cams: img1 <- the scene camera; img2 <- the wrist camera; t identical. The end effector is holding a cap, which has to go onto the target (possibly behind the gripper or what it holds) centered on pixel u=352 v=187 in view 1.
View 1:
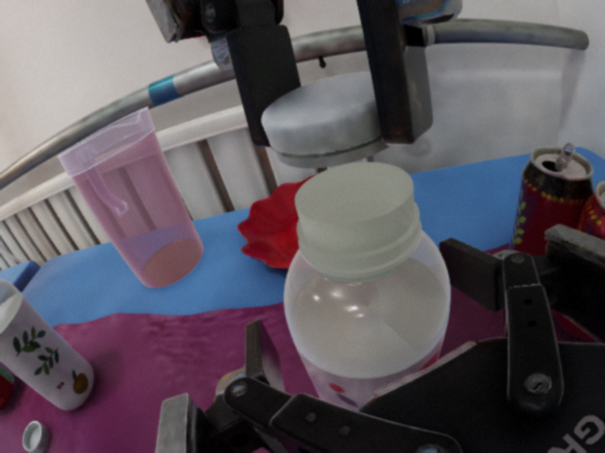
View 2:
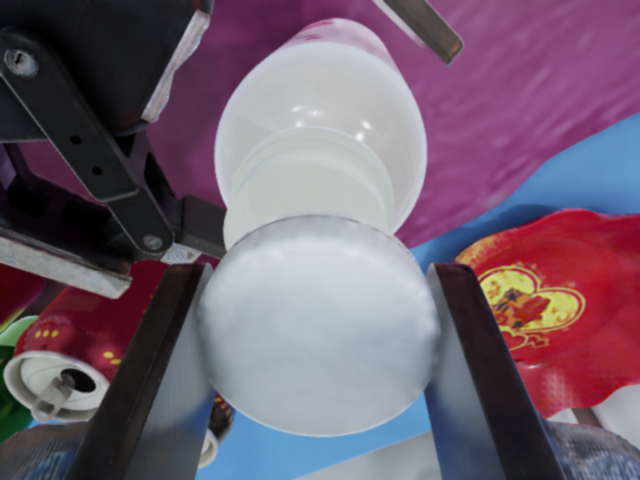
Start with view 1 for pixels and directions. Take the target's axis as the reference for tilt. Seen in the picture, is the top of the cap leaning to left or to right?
left

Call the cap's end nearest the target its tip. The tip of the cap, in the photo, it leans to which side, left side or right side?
right

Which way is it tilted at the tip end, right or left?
right

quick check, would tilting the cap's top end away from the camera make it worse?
no

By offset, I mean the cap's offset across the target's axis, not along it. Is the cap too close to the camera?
No.

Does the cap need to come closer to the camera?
Yes.

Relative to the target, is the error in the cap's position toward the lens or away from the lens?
Away from the lens
